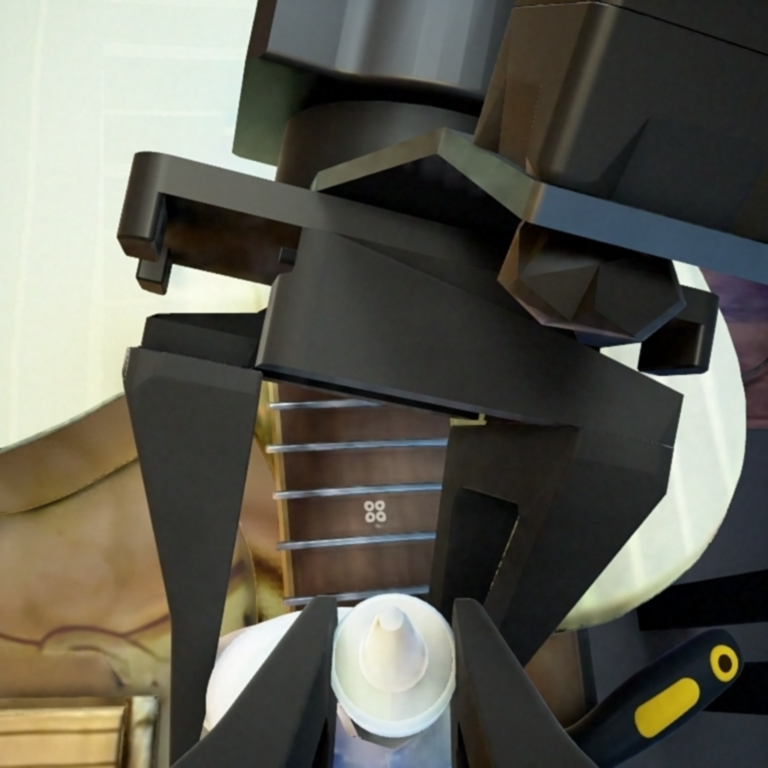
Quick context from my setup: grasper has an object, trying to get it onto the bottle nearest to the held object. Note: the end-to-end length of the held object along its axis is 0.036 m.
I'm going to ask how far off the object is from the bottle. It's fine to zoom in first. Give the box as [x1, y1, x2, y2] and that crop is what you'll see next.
[190, 348, 610, 768]
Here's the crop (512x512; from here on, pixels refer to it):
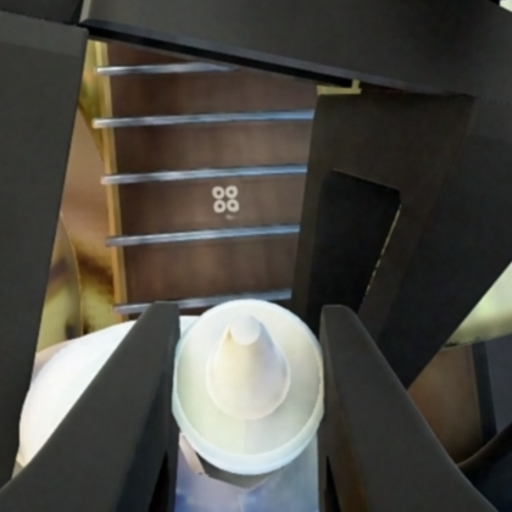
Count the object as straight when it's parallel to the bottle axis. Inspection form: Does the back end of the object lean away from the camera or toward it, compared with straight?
The back end leans 17° toward the camera.
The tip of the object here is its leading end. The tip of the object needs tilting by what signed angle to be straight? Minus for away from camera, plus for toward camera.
+17°
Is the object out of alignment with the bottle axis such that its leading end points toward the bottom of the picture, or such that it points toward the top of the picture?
Down
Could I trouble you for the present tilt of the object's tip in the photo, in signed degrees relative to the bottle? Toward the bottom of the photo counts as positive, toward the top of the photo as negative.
+7°
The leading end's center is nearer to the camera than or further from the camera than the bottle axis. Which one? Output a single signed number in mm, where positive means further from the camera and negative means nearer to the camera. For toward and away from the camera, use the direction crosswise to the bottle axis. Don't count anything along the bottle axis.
-0.5
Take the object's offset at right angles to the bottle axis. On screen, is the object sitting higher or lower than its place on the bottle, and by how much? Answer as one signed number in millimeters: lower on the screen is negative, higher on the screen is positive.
+3.6 mm
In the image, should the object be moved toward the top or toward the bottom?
Bottom
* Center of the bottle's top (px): [242, 428]
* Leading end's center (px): [249, 393]
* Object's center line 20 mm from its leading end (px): [247, 362]
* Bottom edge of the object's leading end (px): [245, 474]
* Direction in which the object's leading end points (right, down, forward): [0.02, 0.45, 0.89]
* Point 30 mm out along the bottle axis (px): [336, 438]
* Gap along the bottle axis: 3.9 mm
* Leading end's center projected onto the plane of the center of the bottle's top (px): [239, 394]
